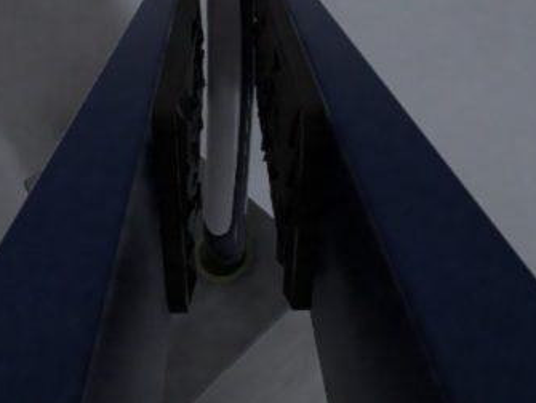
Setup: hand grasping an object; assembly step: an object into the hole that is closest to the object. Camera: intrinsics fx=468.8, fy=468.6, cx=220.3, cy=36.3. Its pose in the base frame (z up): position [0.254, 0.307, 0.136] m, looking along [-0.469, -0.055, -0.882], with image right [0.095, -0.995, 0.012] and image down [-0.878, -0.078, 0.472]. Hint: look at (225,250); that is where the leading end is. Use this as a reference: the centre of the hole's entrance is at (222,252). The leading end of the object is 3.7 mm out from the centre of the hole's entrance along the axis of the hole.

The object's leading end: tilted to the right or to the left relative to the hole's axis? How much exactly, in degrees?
left, 15.2 deg
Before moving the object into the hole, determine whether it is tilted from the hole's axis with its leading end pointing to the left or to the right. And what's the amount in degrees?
left, 15.2 deg
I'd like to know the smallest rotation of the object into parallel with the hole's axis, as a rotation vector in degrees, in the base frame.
[1, -3, 15]
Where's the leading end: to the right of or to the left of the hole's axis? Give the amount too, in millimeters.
right, 1 mm
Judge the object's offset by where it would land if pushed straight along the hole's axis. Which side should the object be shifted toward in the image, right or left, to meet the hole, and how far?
Left, 1 mm
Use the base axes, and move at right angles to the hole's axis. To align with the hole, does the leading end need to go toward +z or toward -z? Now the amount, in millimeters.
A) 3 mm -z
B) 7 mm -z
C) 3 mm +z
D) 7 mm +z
A
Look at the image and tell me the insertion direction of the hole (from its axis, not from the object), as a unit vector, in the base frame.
[-0.94, -0.34, 0.00]
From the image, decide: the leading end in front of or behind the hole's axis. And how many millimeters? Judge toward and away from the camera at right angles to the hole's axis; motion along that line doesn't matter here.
in front, 3 mm
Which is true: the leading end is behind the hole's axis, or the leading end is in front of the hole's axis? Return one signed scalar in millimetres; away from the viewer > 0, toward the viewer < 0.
-3
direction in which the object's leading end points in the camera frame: [0.00, 0.91, 0.41]
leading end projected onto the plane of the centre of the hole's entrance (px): (229,260)
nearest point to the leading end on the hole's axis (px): (218,242)
